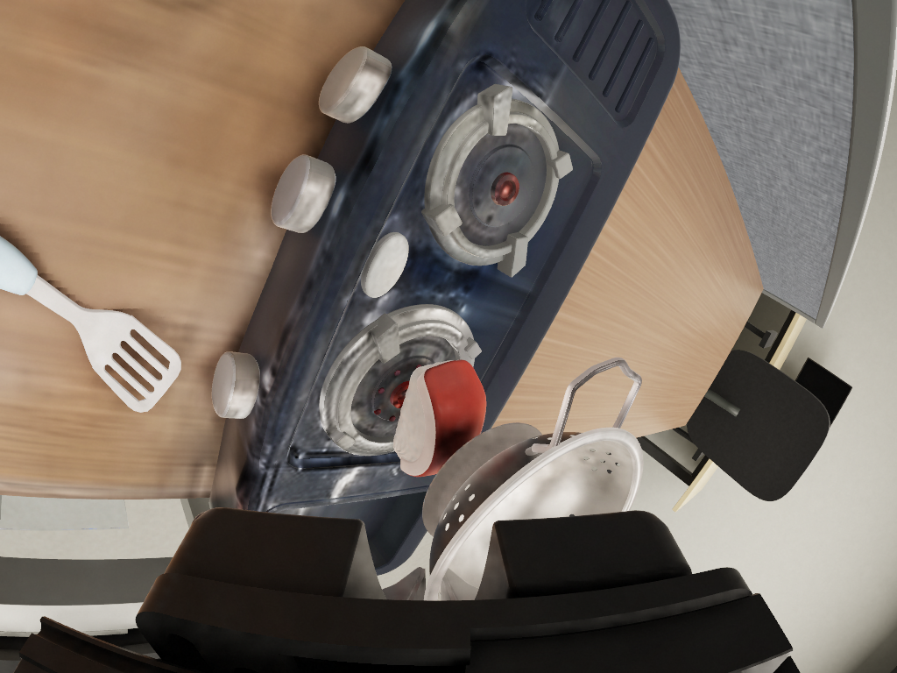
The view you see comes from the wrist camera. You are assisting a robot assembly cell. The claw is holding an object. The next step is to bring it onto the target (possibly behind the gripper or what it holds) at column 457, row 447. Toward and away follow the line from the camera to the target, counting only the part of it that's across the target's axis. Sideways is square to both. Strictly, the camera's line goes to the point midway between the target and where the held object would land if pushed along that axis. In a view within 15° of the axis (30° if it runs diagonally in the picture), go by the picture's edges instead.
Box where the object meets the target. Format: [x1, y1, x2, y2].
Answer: [380, 420, 560, 600]
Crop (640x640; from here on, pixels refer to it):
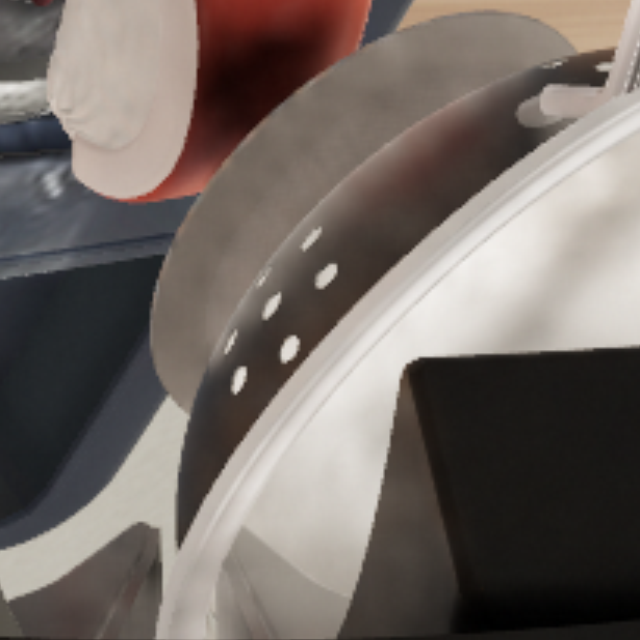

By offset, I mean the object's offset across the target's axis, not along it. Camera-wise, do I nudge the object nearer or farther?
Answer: nearer

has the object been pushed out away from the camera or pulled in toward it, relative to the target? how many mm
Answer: pushed out away from the camera, 3.6 mm

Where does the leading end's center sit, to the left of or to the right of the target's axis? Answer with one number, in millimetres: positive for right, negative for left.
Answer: -1.9

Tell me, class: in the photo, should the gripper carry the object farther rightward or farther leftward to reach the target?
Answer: It should carry it farther rightward.

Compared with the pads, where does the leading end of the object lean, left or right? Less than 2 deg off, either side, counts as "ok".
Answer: left

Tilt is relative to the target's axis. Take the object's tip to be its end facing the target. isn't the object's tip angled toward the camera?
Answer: no

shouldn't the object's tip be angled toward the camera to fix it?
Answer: yes

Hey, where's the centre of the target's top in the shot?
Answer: (274, 98)

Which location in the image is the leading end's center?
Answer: (384, 234)

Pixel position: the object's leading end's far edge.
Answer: (477, 327)

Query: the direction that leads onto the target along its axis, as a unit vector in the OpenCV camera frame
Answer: [-0.59, -0.49, 0.64]

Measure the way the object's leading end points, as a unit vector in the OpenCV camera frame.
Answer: [-0.51, -0.37, 0.78]

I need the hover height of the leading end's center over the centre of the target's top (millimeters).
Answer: 20.8 mm

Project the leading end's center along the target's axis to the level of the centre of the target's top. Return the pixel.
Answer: (273, 119)
